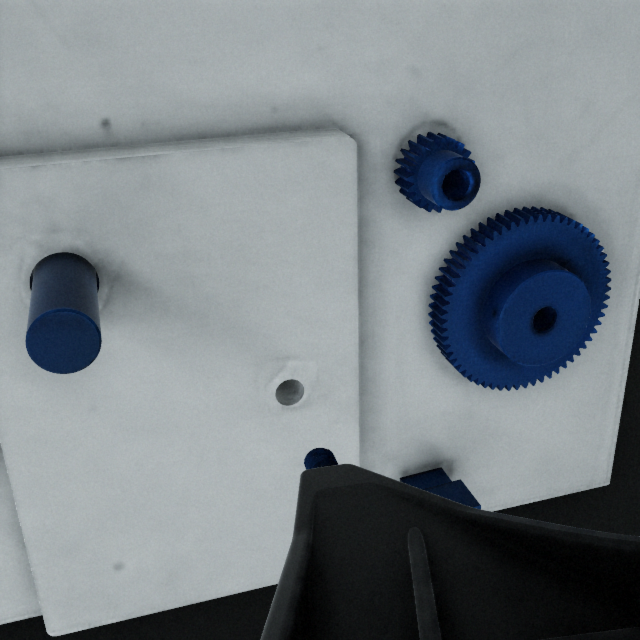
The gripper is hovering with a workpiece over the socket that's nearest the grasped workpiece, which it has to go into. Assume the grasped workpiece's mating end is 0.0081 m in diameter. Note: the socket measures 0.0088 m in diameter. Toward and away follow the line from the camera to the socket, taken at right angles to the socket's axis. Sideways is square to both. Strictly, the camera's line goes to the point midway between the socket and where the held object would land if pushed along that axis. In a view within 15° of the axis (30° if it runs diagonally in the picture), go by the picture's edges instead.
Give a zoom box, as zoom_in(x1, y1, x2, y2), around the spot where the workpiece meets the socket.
zoom_in(220, 330, 370, 480)
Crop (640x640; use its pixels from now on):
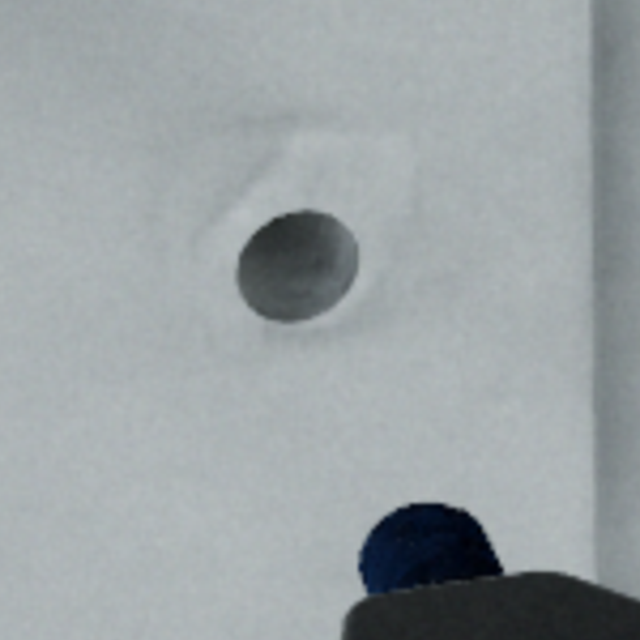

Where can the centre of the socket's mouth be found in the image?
(298, 267)

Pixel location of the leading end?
(424, 557)

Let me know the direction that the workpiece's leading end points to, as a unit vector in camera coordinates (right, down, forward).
[-0.20, -0.29, 0.94]

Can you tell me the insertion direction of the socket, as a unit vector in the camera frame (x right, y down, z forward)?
[-0.29, -0.40, 0.87]

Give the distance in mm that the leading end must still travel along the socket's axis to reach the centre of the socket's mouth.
38.7 mm

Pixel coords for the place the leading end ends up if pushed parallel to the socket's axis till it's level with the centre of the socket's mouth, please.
(269, 254)

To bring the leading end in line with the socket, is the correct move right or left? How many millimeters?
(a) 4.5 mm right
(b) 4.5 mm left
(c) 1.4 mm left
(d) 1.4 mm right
d

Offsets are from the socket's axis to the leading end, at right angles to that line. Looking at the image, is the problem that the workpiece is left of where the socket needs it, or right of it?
It's left of it.

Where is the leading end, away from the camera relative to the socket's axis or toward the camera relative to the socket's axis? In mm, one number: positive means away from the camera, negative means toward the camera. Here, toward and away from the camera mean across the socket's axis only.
-2.1
